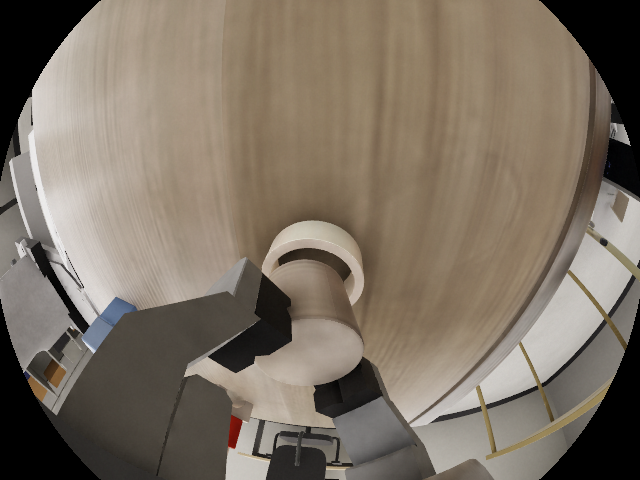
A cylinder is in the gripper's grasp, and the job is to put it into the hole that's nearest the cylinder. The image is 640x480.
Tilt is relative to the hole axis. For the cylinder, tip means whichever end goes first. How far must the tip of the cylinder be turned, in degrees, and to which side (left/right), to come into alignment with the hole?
9 degrees, right

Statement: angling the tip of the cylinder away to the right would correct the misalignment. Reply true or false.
true

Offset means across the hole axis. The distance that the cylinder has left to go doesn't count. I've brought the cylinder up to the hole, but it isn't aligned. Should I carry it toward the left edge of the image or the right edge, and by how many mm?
The right edge, 1.9 mm

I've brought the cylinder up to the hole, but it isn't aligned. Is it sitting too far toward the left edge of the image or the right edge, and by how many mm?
The left edge, 1.9 mm

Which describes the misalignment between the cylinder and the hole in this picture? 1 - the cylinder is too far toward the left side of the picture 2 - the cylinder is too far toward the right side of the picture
1

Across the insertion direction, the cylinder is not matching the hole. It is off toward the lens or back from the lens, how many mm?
Toward the lens, 0.8 mm.

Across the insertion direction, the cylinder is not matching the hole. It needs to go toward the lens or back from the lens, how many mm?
Back from the lens, 0.8 mm.

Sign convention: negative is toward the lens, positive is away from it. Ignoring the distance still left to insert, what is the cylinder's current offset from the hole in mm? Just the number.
-0.8

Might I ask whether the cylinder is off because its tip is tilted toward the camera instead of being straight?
No

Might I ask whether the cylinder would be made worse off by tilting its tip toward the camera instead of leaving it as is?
No

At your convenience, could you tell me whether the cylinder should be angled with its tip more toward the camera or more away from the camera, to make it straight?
Toward
